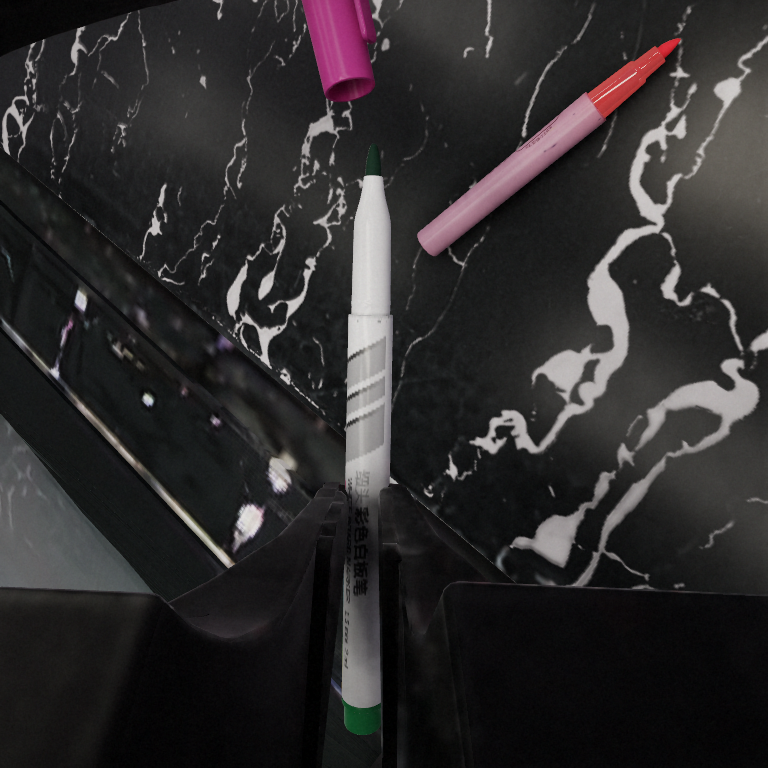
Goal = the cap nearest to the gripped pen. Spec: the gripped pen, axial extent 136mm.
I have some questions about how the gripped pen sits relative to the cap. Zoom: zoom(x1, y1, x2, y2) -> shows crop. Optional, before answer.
zoom(220, 40, 470, 290)
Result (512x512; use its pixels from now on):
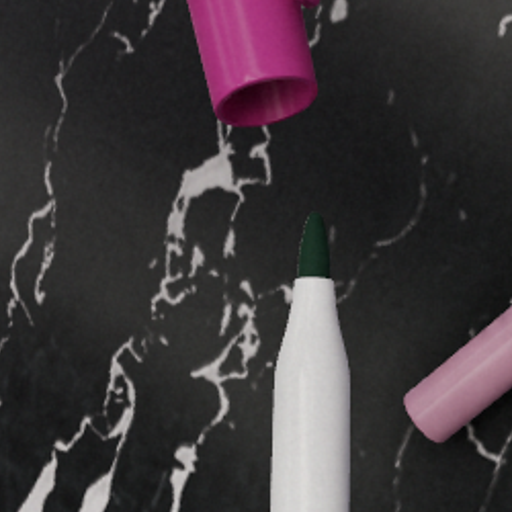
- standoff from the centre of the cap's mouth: 11 mm
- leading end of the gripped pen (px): (315, 211)
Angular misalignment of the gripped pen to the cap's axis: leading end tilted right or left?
right
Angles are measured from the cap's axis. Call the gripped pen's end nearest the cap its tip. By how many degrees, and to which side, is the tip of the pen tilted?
15° to the right
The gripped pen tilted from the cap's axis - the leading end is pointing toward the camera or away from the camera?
toward
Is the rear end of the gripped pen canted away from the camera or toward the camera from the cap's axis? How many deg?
7 deg away
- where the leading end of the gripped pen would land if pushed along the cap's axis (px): (291, 107)
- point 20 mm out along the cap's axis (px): (310, 296)
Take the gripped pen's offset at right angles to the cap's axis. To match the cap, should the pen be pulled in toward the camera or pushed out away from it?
Pulled in
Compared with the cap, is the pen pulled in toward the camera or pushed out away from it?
Pushed out
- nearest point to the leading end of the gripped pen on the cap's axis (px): (290, 208)
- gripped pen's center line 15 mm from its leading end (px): (312, 360)
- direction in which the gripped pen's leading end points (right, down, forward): [0.02, -0.99, -0.16]
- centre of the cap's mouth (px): (266, 102)
